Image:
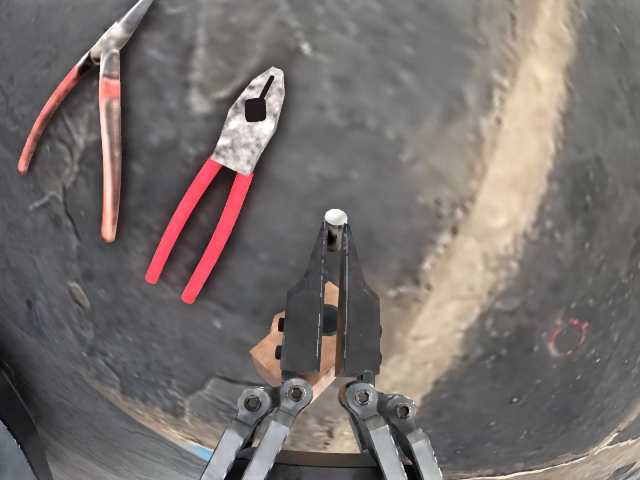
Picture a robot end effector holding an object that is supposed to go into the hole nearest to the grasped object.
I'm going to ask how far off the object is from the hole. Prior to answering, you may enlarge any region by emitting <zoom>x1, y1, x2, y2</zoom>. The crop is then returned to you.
<zoom>250, 170, 420, 340</zoom>
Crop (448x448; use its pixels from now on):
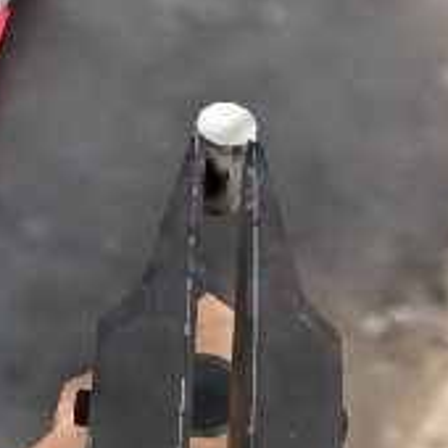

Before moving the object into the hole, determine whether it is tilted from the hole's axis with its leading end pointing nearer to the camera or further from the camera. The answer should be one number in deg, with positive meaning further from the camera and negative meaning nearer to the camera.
4

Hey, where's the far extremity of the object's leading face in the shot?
(220, 175)

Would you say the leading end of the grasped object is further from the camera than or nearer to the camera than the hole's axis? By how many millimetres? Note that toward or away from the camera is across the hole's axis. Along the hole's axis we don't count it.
Further, 20 mm

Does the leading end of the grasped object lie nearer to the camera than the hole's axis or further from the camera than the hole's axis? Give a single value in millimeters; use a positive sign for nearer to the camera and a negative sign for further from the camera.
-20

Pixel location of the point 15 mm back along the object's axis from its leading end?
(225, 135)

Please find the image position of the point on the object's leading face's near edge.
(214, 216)

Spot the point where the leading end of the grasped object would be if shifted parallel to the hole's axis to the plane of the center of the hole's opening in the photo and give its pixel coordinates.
(205, 304)

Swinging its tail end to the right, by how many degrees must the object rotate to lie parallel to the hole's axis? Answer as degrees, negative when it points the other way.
-1

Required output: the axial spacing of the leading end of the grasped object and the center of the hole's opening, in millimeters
33 mm

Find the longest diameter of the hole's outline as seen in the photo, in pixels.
79 px

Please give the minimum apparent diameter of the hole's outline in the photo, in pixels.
68 px

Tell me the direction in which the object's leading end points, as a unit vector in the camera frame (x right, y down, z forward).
[-0.05, 0.63, 0.78]

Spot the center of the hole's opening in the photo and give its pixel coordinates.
(203, 394)

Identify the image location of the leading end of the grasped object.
(217, 195)
